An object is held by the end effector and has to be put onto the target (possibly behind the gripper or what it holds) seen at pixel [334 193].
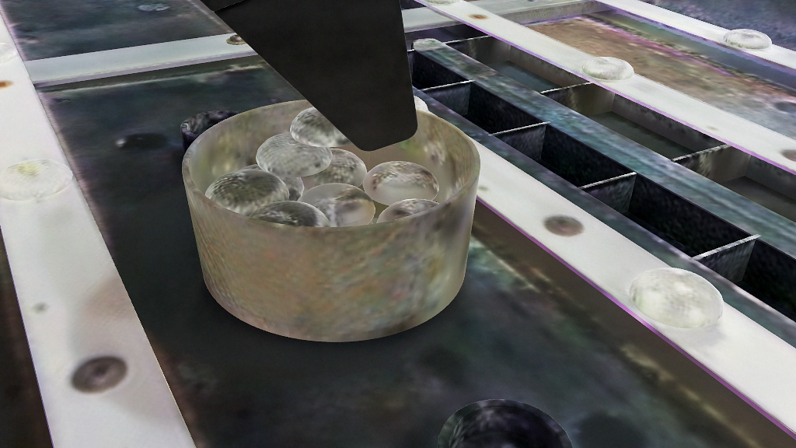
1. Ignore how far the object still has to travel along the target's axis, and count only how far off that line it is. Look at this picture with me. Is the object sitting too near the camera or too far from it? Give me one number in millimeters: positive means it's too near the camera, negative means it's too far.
-3.9 mm
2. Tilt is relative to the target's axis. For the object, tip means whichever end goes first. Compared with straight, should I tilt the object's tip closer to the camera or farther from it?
Farther from the camera.
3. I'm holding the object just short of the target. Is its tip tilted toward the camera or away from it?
Toward the camera.
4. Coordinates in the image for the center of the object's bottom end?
(332,132)
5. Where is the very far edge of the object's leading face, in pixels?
(332,118)
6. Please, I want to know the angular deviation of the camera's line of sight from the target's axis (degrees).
61 degrees
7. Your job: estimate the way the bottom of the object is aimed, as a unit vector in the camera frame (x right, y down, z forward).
[0.01, 0.89, 0.46]
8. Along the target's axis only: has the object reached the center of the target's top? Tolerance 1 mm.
No
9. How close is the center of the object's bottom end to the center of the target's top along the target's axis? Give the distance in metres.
0.0111 m
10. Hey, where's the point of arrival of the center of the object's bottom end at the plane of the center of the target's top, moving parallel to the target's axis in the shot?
(333,184)
